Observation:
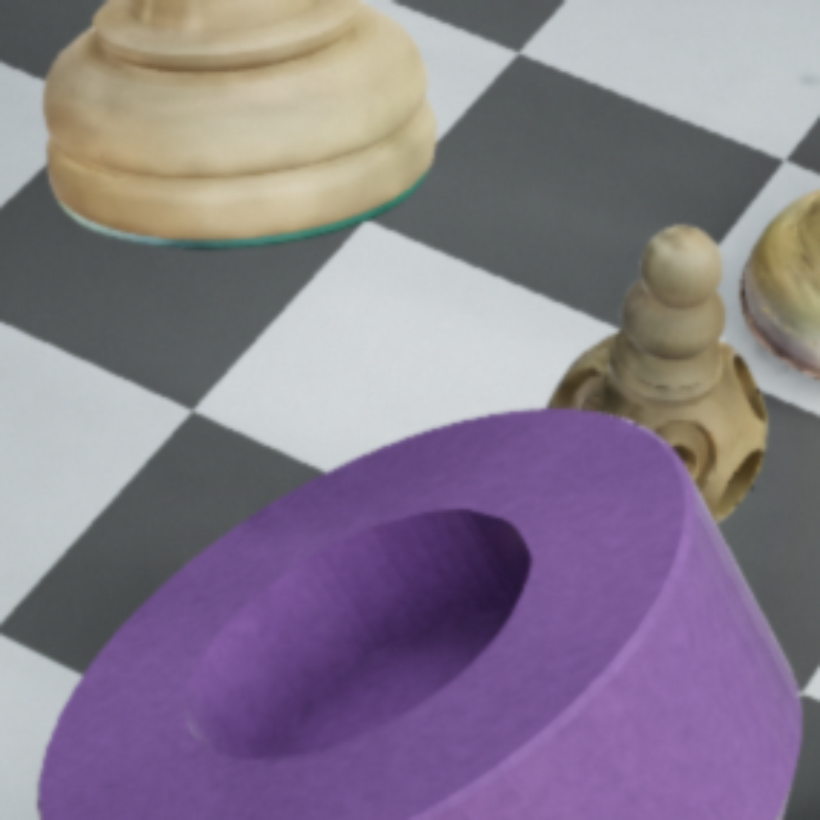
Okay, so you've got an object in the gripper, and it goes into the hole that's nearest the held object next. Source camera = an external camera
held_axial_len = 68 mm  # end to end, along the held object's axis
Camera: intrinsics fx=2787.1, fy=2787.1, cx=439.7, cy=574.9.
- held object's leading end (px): [246, 178]
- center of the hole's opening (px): [353, 630]
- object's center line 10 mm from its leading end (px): [230, 51]
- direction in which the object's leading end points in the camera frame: [0.08, 0.87, 0.49]
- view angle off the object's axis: 69°
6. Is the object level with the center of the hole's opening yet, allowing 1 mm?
no
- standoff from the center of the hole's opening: 36.9 mm
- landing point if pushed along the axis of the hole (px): [463, 552]
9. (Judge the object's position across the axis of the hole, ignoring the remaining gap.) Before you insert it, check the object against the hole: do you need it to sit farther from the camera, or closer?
Closer
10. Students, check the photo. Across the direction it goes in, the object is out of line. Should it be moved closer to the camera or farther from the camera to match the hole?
Closer
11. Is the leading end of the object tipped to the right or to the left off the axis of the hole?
left
